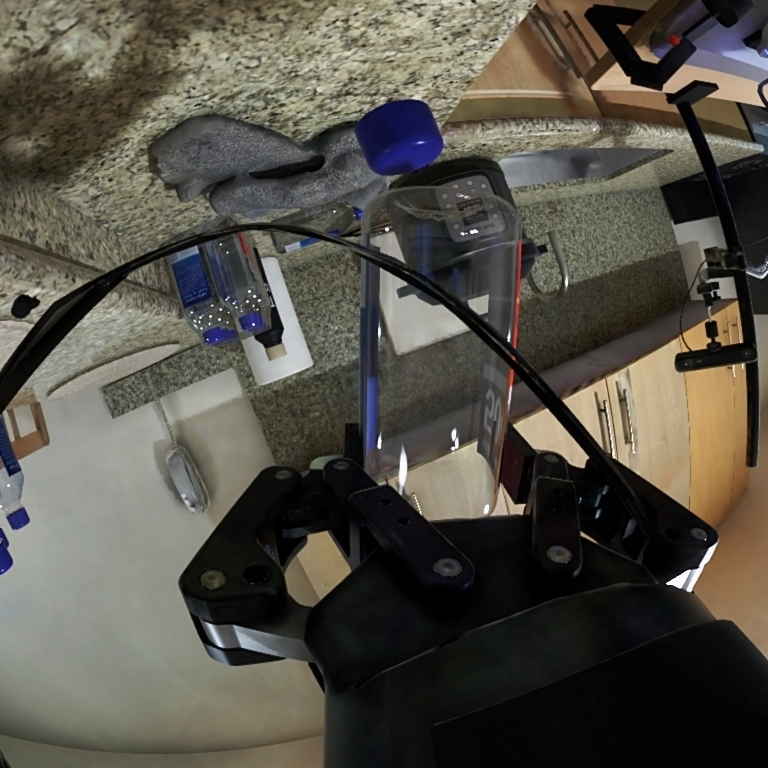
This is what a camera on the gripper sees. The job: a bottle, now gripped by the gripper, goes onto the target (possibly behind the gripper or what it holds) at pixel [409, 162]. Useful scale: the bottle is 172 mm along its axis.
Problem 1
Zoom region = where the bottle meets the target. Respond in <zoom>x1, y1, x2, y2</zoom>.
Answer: <zoom>290, 70, 600, 380</zoom>
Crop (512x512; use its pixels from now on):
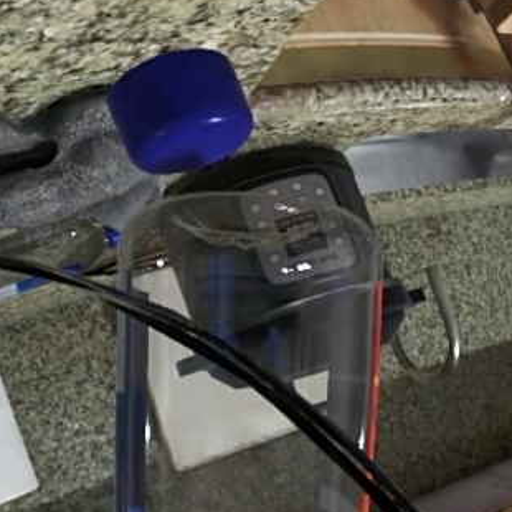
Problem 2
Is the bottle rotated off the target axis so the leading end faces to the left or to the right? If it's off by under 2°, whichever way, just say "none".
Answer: right
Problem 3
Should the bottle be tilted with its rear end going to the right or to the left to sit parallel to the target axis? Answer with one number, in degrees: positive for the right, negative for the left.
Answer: 21
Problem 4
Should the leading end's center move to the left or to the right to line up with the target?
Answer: left
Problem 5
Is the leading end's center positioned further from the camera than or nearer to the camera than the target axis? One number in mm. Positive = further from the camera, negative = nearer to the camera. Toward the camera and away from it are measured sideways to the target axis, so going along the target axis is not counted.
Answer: 14
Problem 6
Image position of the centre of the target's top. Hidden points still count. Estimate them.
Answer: (197, 152)
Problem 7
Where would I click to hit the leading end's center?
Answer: (248, 215)
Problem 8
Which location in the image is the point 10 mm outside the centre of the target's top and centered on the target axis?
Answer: (212, 189)
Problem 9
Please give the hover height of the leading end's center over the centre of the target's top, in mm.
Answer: 15
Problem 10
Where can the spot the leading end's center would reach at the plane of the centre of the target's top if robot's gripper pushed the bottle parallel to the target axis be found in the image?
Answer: (227, 162)
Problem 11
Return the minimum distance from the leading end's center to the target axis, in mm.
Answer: 16
